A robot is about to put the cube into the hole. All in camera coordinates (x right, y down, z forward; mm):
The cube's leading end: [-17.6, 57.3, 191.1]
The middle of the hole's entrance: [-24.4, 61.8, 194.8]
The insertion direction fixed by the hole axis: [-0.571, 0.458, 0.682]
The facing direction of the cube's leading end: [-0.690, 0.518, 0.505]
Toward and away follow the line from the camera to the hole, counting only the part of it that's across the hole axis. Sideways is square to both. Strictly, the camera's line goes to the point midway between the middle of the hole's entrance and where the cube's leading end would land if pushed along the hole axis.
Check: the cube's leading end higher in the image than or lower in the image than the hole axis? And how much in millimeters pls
Higher, 0.1 mm
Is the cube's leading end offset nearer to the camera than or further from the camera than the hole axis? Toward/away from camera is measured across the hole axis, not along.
Further
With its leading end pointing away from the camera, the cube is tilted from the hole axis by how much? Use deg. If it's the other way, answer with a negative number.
-12.5
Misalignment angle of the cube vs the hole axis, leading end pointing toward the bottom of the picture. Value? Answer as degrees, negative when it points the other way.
+2.3
